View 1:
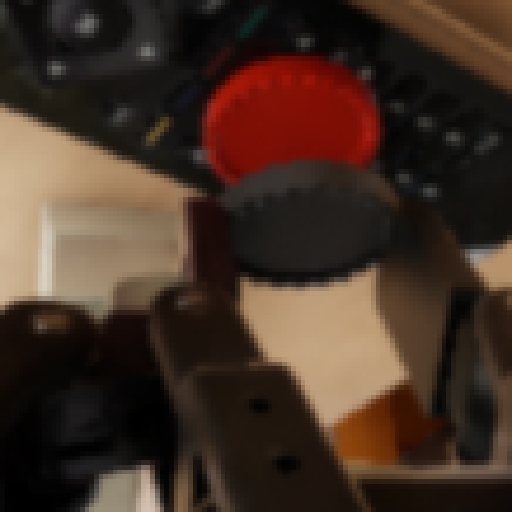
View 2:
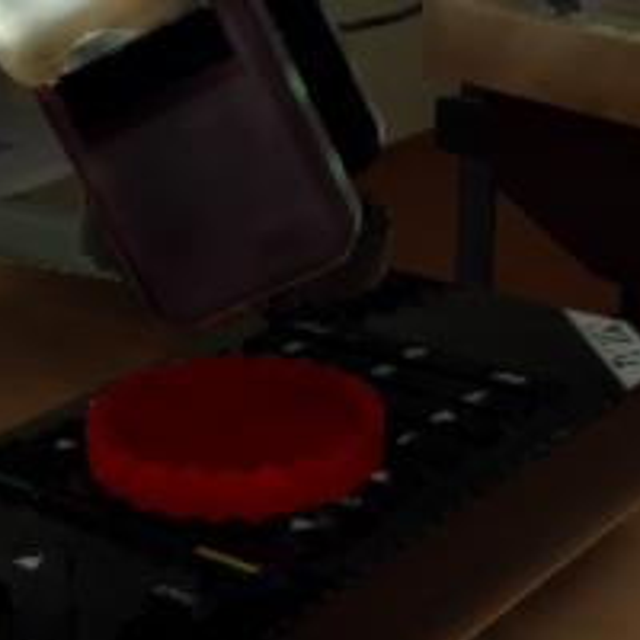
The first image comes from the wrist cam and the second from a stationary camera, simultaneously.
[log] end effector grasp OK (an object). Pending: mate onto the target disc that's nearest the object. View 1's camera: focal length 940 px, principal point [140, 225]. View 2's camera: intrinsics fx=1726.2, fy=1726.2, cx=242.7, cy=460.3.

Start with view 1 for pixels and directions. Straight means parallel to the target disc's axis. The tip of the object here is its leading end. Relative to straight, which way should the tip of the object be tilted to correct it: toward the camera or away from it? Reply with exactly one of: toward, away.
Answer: away
